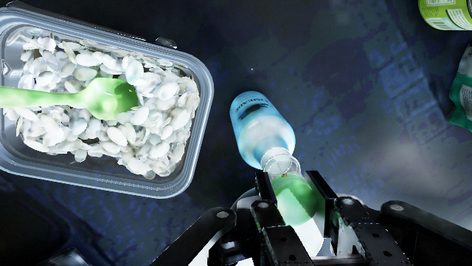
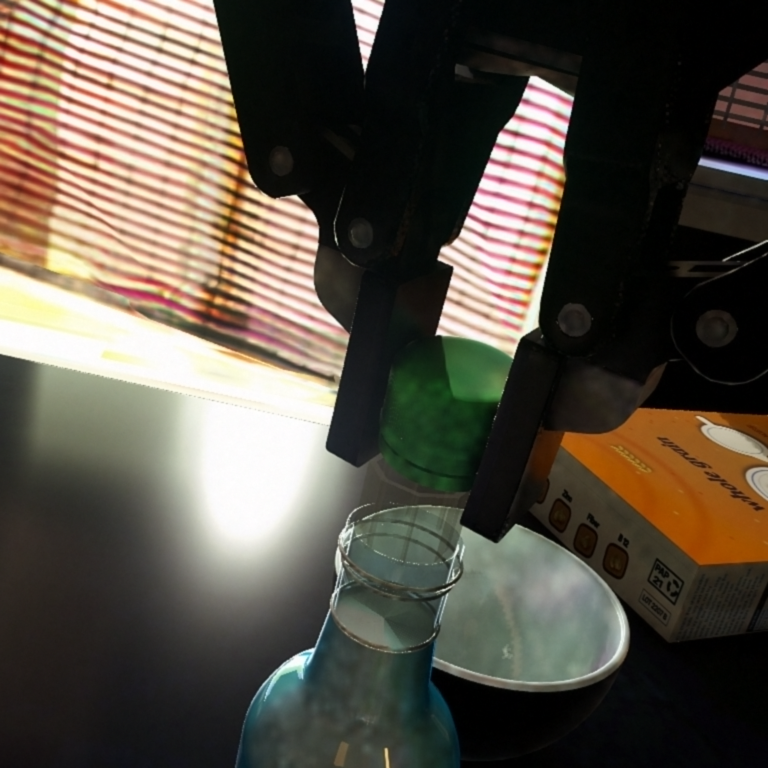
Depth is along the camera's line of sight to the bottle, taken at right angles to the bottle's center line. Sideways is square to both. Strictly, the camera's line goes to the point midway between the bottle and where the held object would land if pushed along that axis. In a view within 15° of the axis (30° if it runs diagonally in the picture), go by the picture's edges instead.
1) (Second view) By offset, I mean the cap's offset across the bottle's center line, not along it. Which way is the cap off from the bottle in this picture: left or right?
right

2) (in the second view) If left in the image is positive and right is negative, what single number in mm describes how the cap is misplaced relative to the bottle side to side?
-2.8 mm

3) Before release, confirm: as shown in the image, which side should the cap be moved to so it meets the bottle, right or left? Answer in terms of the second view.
Left

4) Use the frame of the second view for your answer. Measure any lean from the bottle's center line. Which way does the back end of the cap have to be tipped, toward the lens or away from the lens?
Away from the lens

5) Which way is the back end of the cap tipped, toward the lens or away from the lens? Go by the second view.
Toward the lens

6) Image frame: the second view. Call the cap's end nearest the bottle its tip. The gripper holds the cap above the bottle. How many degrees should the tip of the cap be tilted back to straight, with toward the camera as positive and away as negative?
+13°
